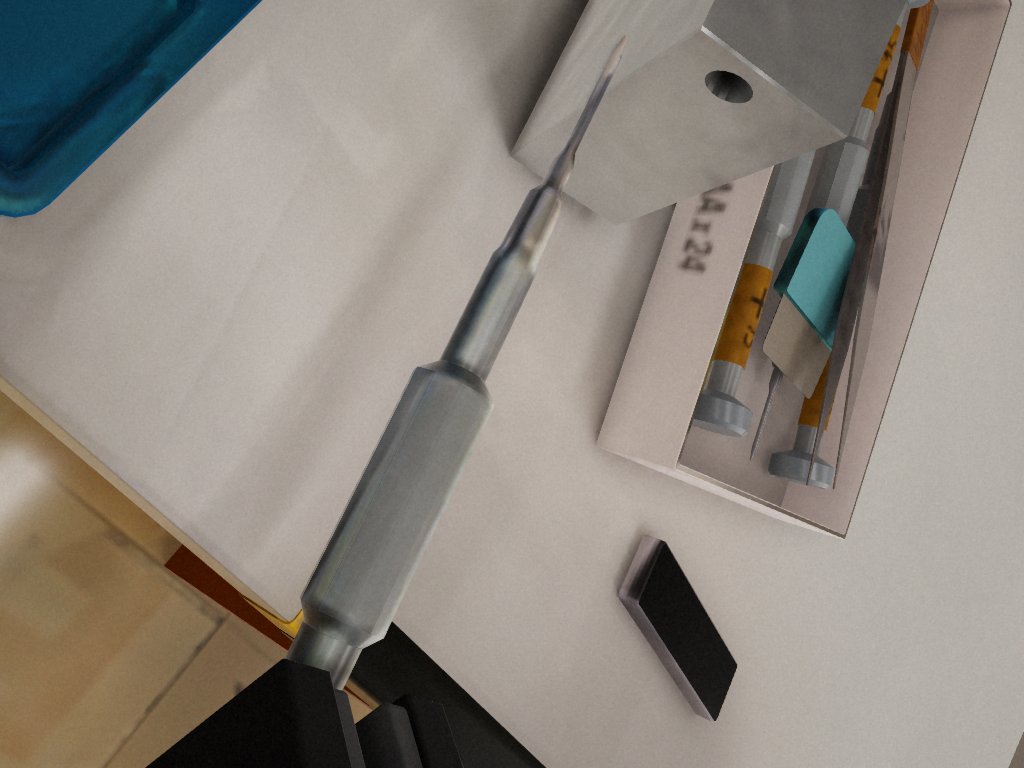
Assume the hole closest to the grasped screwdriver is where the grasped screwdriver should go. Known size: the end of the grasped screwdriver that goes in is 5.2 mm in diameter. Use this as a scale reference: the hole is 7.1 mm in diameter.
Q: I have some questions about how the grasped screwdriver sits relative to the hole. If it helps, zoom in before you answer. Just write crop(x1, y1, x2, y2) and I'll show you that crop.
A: crop(420, 0, 810, 390)
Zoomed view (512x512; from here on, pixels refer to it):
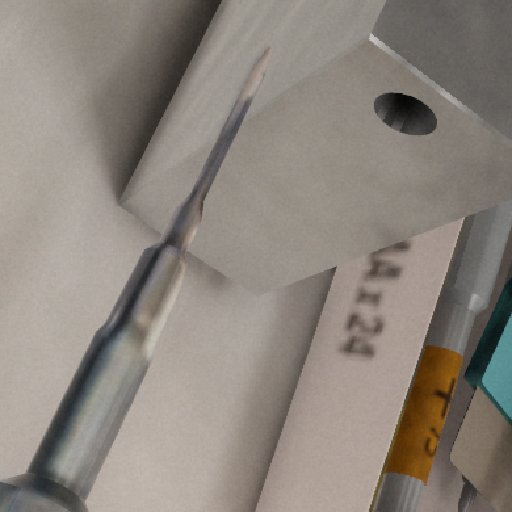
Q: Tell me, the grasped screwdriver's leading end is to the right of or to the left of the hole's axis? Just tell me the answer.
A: Left
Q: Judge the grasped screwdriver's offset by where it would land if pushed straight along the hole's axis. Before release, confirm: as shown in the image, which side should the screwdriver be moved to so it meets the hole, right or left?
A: Right
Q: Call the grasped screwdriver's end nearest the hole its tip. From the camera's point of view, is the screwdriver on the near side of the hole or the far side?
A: The near side.
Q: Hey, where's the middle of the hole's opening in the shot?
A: (405, 114)
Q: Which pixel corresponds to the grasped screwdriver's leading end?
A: (270, 48)
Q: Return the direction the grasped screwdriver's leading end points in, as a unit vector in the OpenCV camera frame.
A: [0.42, -0.89, 0.20]
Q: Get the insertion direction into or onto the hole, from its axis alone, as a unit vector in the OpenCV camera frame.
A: [0.43, -0.88, 0.20]
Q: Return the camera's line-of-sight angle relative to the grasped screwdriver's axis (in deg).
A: 59
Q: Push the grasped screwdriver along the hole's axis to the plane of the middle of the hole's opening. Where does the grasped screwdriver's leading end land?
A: (275, 37)
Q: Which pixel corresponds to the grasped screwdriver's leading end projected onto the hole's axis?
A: (400, 125)
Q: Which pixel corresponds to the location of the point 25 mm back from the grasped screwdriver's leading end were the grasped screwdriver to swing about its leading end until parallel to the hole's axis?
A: (170, 248)
